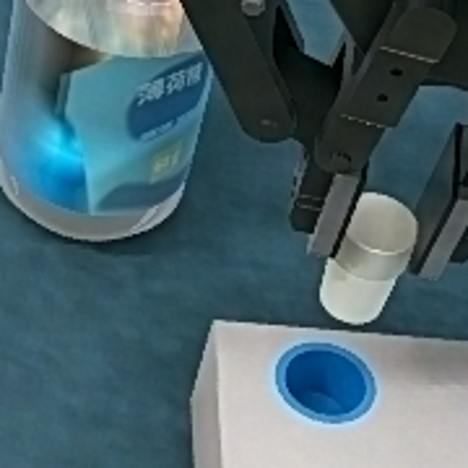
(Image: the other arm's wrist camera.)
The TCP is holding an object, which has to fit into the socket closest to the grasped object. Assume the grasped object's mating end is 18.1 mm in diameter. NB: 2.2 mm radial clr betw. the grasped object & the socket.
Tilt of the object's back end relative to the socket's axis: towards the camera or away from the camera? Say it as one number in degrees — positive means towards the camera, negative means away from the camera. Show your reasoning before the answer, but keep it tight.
Leading end at (350, 301)
30 mm back along its center line: (379, 221)
If it were straight, that would be at (378, 221)
The difference has a component of 0.5 px away from the camera
At about 2.78 px/mm, that's 0.5 / 2.78 = 0.2 mm
Its back end leans asin(0.2 / 30) = 0° that way
Answer: 0
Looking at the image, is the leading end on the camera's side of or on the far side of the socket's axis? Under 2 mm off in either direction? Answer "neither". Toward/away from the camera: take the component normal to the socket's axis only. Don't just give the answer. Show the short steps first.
Leading end at (350, 301), socket at (325, 382)
Gap along the axis ≈ 29.6 mm
Pushed straight in, it lands at (324, 372)
Its miss has a component of 8.6 px away from the camera
Scale that way ≈ 2.77 px/mm
Offset = 8.6 / 2.77 = 3.1 mm
Answer: far side
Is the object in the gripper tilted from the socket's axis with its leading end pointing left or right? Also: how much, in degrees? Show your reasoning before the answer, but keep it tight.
Leading end at (350, 301)
30 mm back along its center line: (379, 221)
If it were straight, that would be at (378, 221)
The difference has a component of 0.4 px right
At about 4.04 px/mm, that's 0.4 / 4.04 = 0.1 mm
Its back end leans asin(0.1 / 30) = 0° that way
Answer: 0 deg
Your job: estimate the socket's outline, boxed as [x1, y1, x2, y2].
[284, 349, 366, 415]
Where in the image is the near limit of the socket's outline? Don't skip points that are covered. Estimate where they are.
(314, 412)
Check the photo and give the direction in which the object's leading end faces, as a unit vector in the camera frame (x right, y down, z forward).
[-0.22, 0.65, 0.73]
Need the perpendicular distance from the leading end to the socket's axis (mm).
3.3
